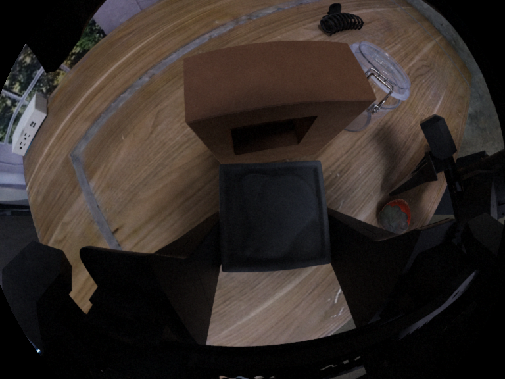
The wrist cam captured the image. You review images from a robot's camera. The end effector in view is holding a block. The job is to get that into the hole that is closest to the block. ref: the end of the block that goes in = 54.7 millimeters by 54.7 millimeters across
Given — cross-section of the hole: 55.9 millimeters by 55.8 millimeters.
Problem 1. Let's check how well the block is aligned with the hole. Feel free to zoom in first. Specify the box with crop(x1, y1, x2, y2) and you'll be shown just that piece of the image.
crop(150, 60, 380, 290)
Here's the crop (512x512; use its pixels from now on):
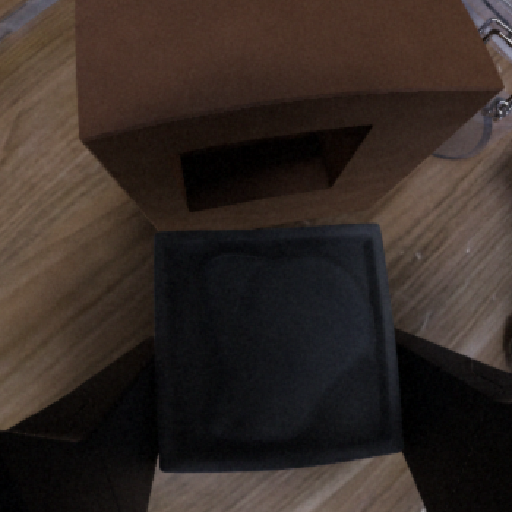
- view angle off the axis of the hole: 71 degrees
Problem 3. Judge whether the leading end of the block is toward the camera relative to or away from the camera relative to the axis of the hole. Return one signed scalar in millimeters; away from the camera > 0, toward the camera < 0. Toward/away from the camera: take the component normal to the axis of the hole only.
-5.0
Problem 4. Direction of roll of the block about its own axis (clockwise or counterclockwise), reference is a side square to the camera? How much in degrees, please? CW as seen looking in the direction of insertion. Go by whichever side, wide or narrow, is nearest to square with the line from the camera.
5 degrees clockwise
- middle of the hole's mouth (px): (266, 174)
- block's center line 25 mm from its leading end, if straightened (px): (278, 343)
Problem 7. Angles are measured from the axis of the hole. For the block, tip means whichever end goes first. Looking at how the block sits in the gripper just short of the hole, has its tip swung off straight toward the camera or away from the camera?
Its tip has swung 10° away from the camera.
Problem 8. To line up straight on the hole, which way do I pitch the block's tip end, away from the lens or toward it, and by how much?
Toward the lens, 10°
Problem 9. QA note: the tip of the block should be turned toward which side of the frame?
Left
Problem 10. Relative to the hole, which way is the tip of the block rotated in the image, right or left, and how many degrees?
Right, 6 degrees
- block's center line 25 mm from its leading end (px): (268, 344)
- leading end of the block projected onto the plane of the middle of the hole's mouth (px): (245, 173)
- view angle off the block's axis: 72 degrees
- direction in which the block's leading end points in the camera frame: [-0.05, -0.97, 0.25]
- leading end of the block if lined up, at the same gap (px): (284, 257)
